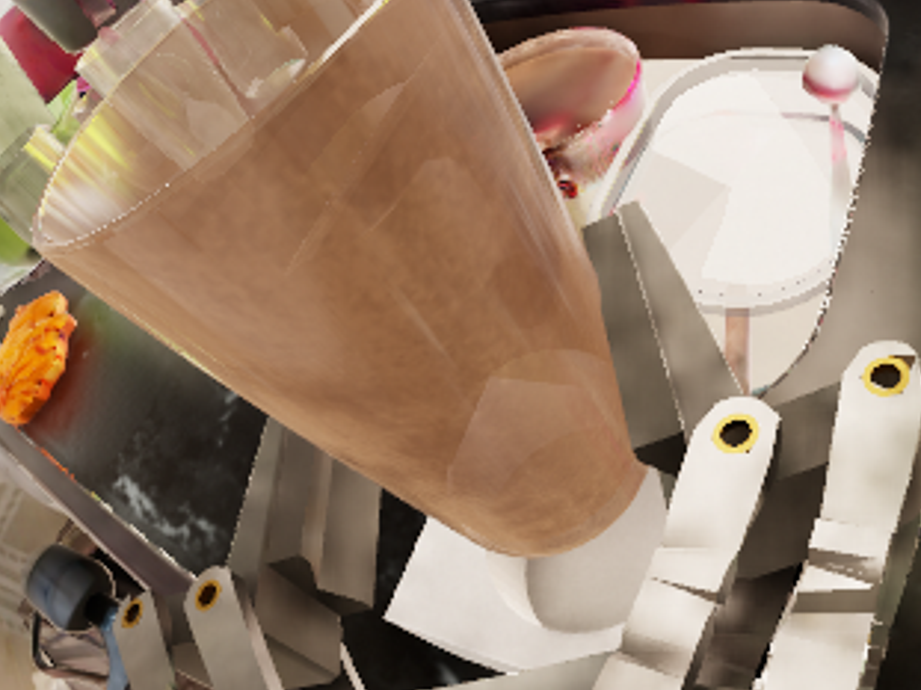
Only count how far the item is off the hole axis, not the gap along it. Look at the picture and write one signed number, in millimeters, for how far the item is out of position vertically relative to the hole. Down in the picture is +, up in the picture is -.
-6 mm
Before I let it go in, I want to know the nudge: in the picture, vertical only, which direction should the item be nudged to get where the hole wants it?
Down
